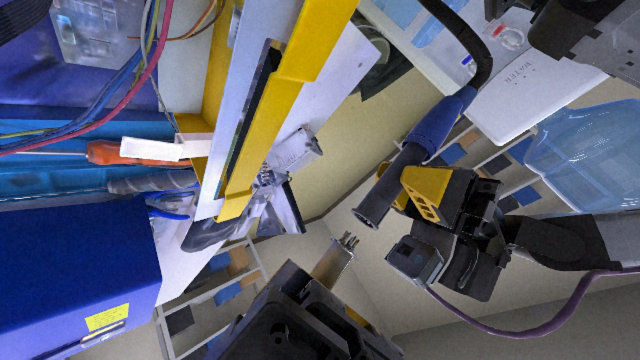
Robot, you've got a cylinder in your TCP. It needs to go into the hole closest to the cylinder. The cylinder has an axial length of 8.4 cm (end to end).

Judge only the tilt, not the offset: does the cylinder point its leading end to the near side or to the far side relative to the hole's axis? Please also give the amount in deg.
far side, 3°
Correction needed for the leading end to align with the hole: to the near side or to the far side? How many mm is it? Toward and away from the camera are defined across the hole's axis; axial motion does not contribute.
Unclear from this view: somewhere between 1 mm to the far side and 22 mm to the far side. A closer look or another angle would help.
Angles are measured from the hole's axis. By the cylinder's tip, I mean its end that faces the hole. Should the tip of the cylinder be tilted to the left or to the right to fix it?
The tip should be tilted to the right.
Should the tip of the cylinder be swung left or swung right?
It should be swung right.
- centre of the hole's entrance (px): (363, 220)
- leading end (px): (353, 235)
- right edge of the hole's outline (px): (373, 227)
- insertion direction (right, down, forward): [0.64, -0.74, 0.21]
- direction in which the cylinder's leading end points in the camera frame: [0.62, -0.74, 0.27]
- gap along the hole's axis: 18 mm
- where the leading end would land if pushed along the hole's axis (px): (365, 218)
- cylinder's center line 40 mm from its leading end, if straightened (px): (323, 274)
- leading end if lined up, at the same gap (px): (351, 236)
